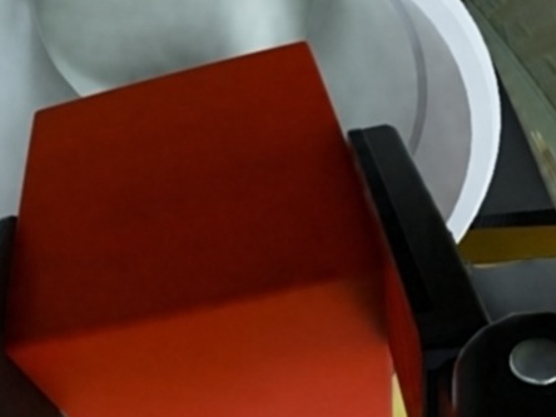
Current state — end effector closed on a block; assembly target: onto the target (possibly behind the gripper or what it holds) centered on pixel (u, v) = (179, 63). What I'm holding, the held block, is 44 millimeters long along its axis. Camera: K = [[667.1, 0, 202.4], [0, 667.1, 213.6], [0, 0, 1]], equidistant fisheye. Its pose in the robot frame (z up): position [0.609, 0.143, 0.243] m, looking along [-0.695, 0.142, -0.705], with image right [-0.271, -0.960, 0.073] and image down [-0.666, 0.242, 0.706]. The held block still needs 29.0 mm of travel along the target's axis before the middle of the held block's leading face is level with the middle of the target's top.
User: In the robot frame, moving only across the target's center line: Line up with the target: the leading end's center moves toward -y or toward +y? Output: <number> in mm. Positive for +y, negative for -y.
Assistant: 1
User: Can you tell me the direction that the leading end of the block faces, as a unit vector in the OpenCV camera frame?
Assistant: [-0.08, -0.72, 0.69]
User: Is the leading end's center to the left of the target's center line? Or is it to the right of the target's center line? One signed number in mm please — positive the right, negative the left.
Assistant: 2
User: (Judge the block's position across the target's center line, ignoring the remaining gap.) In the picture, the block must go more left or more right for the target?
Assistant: More left
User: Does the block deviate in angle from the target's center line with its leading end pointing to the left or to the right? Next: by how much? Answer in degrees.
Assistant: 0 degrees
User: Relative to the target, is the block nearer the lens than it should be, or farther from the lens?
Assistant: Farther
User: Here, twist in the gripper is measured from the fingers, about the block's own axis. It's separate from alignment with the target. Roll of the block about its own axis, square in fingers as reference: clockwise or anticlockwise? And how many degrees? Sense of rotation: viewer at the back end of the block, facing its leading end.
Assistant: clockwise, 1 degree
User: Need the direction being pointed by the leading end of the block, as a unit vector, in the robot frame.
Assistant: [0.03, 0.00, -1.00]
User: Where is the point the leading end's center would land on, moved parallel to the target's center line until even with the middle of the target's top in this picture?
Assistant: (191, 79)
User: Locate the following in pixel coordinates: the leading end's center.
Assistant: (201, 172)
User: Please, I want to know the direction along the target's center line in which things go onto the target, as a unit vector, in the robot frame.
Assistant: [0.00, 0.00, -1.00]
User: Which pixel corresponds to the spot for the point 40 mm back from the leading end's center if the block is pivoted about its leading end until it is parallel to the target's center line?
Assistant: (223, 373)
